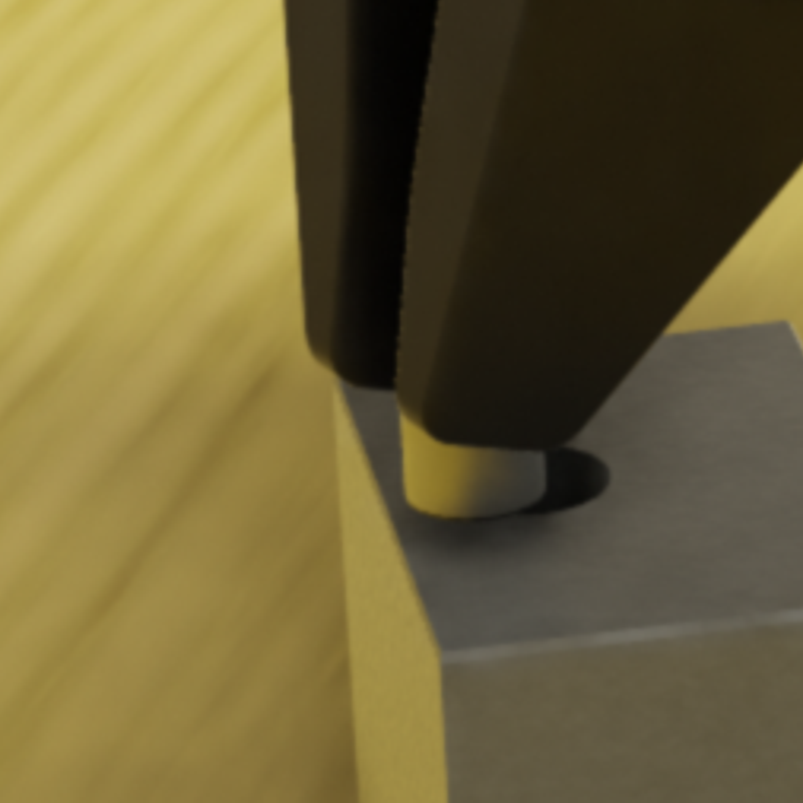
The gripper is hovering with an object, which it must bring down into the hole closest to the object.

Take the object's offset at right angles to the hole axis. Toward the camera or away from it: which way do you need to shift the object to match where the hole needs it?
Away

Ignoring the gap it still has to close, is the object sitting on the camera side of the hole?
Yes

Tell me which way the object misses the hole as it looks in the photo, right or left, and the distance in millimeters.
Left, 3 millimeters

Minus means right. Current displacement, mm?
3 mm
